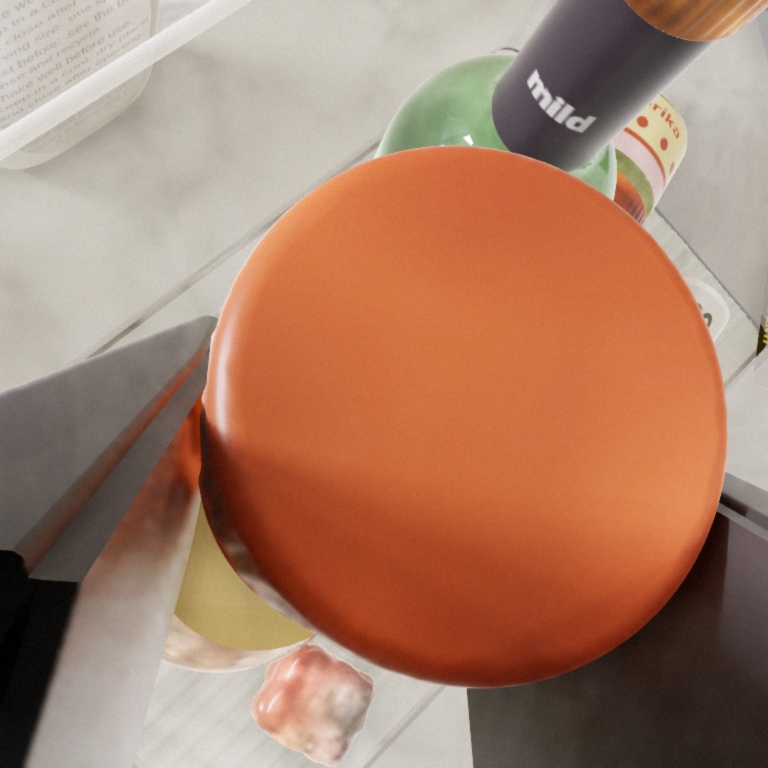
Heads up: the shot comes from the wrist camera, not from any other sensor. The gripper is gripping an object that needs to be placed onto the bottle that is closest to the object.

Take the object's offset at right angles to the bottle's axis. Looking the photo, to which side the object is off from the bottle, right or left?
Right
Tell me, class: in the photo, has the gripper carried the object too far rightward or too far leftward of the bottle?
It has carried it too far rightward.
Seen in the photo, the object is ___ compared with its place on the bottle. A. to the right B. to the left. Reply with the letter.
A
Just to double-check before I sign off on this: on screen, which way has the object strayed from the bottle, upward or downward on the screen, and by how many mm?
Upward, 5.1 mm
